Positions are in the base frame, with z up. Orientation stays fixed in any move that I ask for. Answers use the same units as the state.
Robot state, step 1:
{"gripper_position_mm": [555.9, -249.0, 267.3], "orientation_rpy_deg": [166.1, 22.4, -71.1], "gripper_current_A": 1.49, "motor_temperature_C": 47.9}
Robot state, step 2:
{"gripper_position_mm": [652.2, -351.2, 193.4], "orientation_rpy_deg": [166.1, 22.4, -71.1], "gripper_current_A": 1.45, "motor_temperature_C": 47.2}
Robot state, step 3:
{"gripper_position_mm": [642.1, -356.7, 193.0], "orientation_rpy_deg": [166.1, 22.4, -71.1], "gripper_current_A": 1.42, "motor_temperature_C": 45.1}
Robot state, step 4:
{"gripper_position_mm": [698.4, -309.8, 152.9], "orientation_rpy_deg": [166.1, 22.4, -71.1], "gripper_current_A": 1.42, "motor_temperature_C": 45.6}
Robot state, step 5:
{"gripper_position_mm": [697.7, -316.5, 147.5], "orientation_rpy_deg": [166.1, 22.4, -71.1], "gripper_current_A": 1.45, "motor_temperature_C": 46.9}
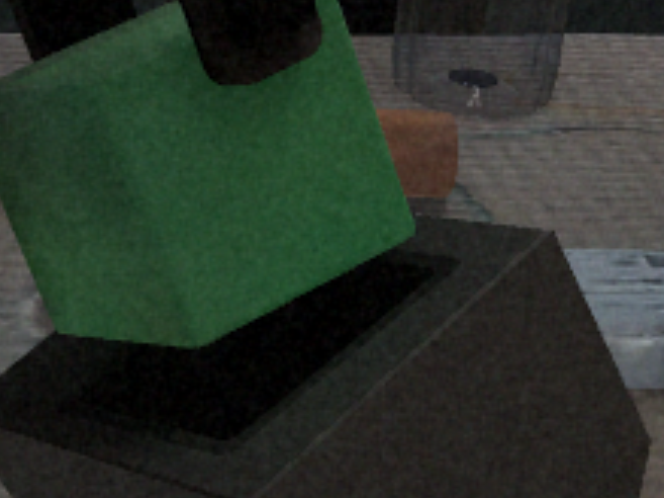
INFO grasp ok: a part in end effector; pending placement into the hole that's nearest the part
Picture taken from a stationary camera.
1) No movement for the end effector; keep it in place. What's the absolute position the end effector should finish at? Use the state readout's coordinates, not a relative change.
[697.7, -316.5, 147.5]
